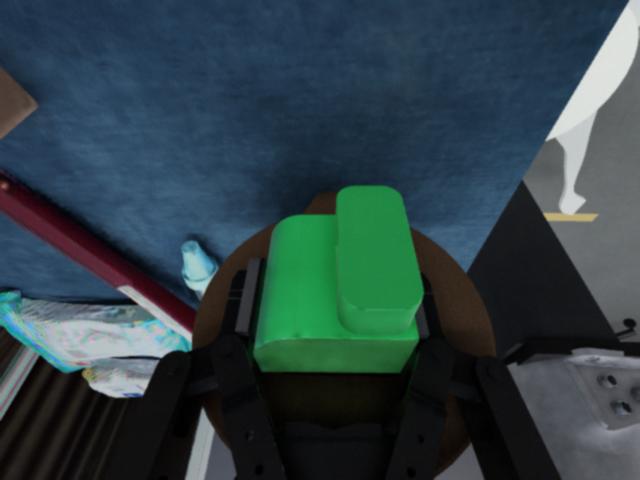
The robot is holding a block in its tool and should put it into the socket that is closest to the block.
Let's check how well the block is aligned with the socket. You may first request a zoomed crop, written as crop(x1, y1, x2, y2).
crop(180, 190, 470, 480)
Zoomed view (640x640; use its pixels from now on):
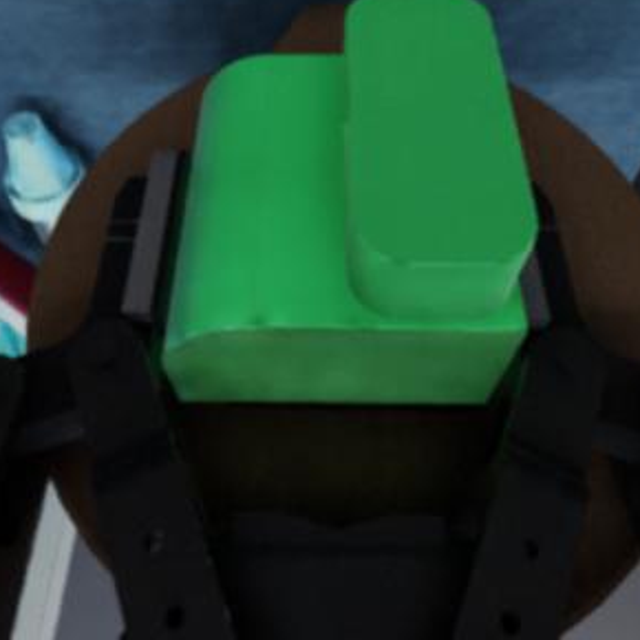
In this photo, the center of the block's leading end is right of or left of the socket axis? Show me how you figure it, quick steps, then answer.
Leading end at (331,263), socket at (354,268)
Gap along the axis ≈ 2.1 mm
Pushed straight in, it lands at (330,267)
Its miss has a component of 23.5 px left
Scale that way ≈ 4.31 px/mm
Offset = 23.5 / 4.31 = 5.5 mm
=> Left
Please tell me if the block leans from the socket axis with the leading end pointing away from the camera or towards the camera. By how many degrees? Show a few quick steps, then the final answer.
Leading end at (331,263)
50 mm back along its center line: (333,127)
If it were straight, that would be at (332,130)
The difference has a component of 2.5 px away from the camera
At about 4.54 px/mm, that's 2.5 / 4.54 = 0.6 mm
Its back end leans asin(0.6 / 50) = 1° that way, so its leading end points towards the camera
=> Towards, 1°
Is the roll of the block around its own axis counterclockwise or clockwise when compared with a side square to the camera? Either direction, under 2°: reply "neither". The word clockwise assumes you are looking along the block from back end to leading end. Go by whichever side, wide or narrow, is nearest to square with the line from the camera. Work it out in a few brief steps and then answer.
Across its leading end, its midline runs from (197,262) to (465,264)
Square to the camera, that would run from (198,259) to (465,267)
So it's rolled about 1° counterclockwise
=> neither
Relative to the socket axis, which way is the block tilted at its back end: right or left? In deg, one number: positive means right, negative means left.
0
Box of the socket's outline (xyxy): [203, 157, 511, 413]
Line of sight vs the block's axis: 27°
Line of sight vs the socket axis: 26°
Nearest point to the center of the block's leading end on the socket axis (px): (354,264)
